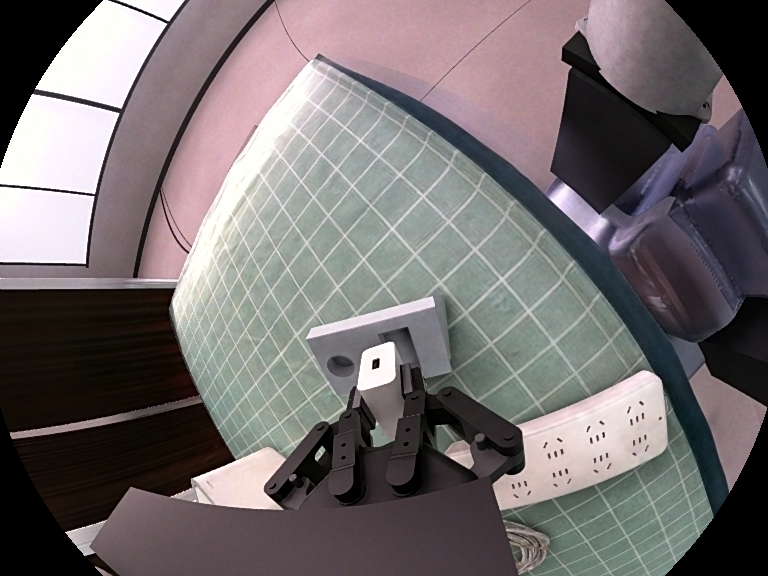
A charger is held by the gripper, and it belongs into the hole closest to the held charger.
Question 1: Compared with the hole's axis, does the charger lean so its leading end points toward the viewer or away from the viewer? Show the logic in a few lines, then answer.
If it were straight, the charger would be seen about 40° from end-on
It's seen about 35° from end-on
Its rear end leans 40 - 35 = 5° toward the viewer, so its leading end points away from the viewer
=> away
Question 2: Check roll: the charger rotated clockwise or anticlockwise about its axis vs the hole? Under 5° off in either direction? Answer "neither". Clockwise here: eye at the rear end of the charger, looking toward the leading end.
neither
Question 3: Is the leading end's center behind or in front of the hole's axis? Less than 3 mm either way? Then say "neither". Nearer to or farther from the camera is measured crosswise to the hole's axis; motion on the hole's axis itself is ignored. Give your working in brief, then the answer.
Leading end at (389, 370), hole at (401, 353)
Gap along the axis ≈ 24.1 mm
Pushed straight in, it lands at (390, 352)
Its miss has a component of 0.8 px toward the viewer
Scale that way ≈ 0.92 px/mm
Offset = 0.8 / 0.92 = 0.9 mm
=> neither
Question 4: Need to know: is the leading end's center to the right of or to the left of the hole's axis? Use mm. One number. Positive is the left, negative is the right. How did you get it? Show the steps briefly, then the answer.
Leading end at (389, 370), hole at (401, 353)
Gap along the axis ≈ 24.1 mm
Pushed straight in, it lands at (390, 352)
Its miss has a component of 10.2 px to the left
Scale that way ≈ 1.16 px/mm
Offset = 10.2 / 1.16 = 8.8 mm
=> 8.8
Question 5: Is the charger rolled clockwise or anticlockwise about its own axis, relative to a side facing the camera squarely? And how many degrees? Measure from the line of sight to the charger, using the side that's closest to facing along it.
anticlockwise, 20°
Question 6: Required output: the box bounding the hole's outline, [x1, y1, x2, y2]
[377, 326, 422, 377]
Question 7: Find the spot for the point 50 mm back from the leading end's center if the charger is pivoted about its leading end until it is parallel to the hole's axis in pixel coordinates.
(387, 418)
